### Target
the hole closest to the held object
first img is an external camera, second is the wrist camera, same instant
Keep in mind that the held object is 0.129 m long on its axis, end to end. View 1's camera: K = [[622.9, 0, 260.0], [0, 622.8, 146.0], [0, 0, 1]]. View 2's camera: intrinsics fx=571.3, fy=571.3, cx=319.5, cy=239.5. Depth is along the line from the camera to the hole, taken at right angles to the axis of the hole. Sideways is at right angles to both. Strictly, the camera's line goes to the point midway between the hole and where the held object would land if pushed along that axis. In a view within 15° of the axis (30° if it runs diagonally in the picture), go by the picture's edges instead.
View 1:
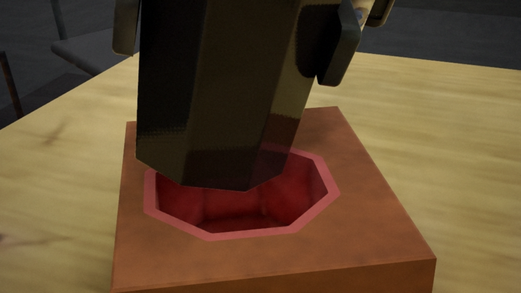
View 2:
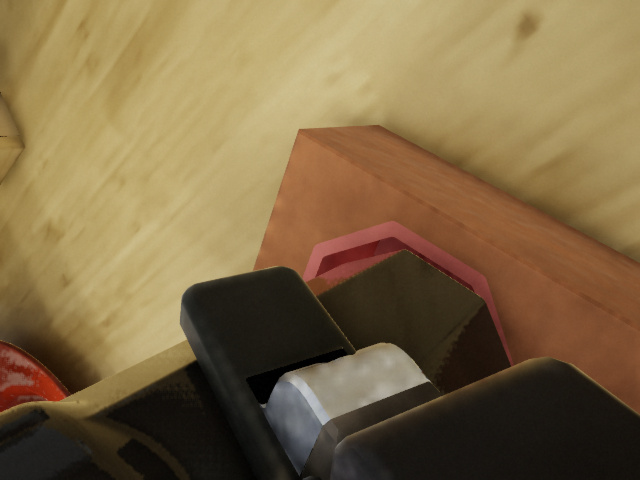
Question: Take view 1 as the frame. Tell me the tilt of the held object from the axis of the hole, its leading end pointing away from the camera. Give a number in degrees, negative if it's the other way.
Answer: -1
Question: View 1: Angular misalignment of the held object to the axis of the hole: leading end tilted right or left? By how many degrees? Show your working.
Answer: Leading end at [208, 153]
50 mm back along its center line: [233, 15]
If it were straight, that would be at [199, 13]
The difference has a component of 33.7 px right
At about 3.16 px/mm, that's 33.7 / 3.16 = 10.7 mm
Its back end leans asin(10.7 / 50) = 12° that way, so its leading end points left
Answer: left, 12°
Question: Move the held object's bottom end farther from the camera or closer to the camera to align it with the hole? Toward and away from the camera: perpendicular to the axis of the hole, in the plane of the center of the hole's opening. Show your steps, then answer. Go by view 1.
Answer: View 1: leading end at [208, 153], hole at [239, 182]
View 2: leading end at [413, 348], hole at [388, 348]
Let g be the gap along the axis, d the offset away from view 1's camera, and s the offset to the right in view 1
s ≈ -10.4 mm
In view 1 it looks 10.6 mm out along the axis: 0.86 g + 0.51 d + 0.01 s = 10.6
In view 2 it looks 3.4 mm across the axis (down is positive): 0.94 d + 0.35 s = 3.4
Solving: g = 8.0 mm, d = 7.5 mm
Answer: closer
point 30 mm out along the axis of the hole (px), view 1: [236, 103]
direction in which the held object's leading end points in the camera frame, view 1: [-0.20, 0.88, 0.42]
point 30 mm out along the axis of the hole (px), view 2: [324, 391]
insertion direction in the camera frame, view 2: [0.59, -0.18, 0.79]
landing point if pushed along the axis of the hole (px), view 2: [427, 337]
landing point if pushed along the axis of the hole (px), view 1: [209, 173]
